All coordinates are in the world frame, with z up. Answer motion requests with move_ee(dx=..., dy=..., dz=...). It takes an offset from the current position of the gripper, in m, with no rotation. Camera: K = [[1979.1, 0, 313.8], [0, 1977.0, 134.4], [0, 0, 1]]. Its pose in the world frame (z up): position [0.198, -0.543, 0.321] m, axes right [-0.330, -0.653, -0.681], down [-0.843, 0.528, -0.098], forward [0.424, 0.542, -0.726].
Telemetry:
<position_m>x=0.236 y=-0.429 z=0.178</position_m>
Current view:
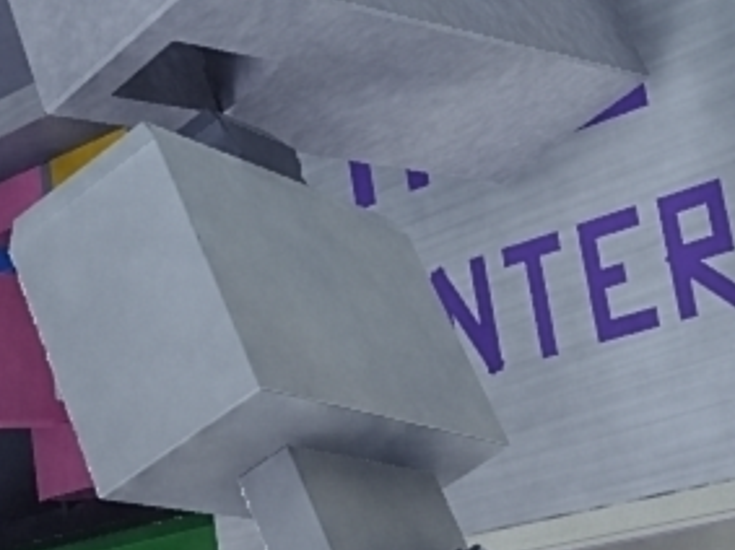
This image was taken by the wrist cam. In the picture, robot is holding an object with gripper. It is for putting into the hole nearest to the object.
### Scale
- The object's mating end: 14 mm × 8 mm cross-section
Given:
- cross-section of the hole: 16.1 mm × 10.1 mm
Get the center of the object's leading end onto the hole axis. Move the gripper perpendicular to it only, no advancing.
move_ee(dx=0.000, dy=-0.004, dz=0.004)
